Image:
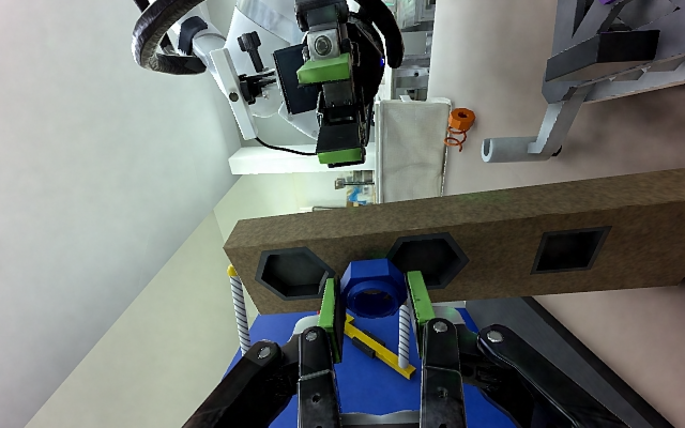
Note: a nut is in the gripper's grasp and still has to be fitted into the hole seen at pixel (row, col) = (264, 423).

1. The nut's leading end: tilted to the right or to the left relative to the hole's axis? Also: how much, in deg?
right, 0.1 degrees
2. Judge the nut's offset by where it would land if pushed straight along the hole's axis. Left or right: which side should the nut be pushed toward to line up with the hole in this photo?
right
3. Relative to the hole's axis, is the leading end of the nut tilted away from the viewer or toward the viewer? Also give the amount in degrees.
away, 0.7 degrees
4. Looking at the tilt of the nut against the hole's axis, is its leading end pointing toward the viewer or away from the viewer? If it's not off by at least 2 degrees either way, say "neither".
neither
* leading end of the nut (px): x=372, y=280
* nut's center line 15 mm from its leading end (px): x=373, y=302
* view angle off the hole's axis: 47.4 degrees
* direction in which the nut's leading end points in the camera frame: [0.04, -0.57, 0.82]
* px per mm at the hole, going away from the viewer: 1.2
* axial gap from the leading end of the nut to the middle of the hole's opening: 11 mm
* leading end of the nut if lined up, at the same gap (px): x=426, y=278
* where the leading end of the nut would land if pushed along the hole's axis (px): x=371, y=267
